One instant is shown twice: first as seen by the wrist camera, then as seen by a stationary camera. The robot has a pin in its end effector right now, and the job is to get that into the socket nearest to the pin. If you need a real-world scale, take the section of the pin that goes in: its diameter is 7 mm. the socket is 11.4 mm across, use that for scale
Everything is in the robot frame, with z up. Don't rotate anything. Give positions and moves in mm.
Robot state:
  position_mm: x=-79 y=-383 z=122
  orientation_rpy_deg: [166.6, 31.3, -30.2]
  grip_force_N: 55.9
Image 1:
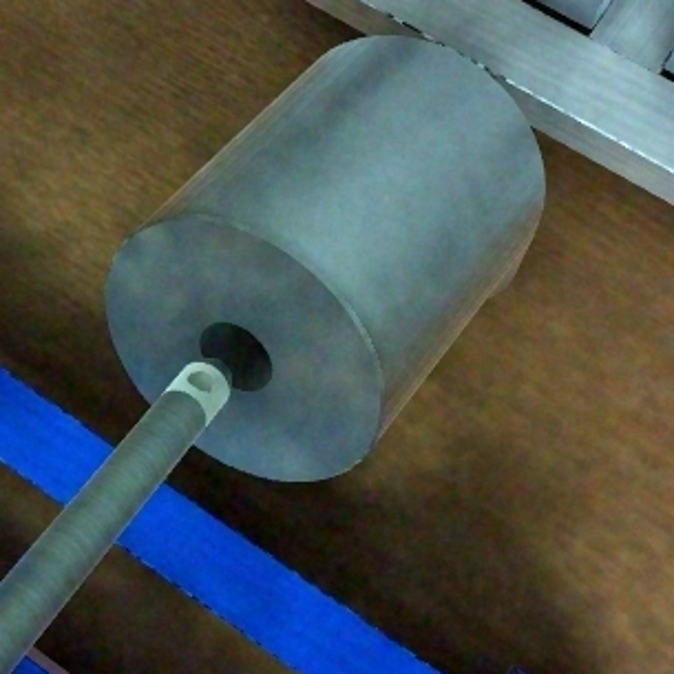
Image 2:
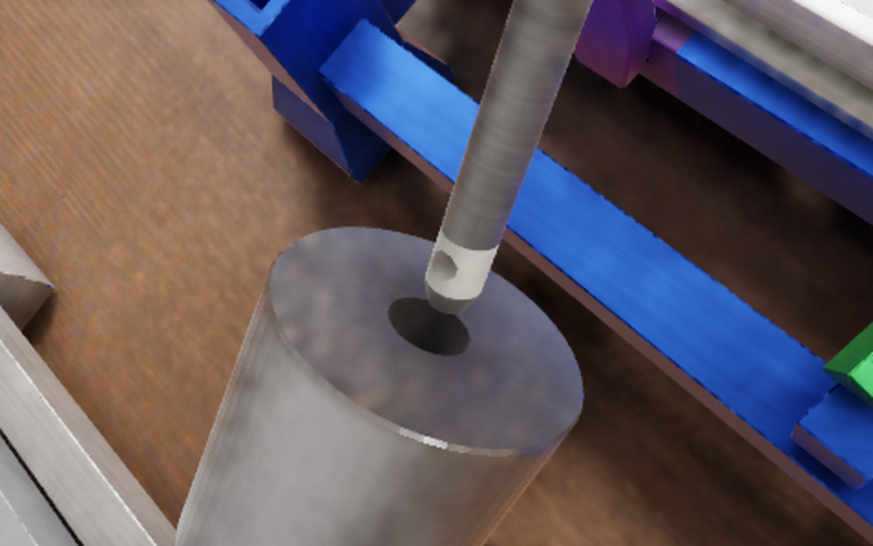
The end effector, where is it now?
x=-79 y=-383 z=122

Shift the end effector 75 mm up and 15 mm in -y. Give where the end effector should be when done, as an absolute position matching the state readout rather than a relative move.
x=-79 y=-398 z=197
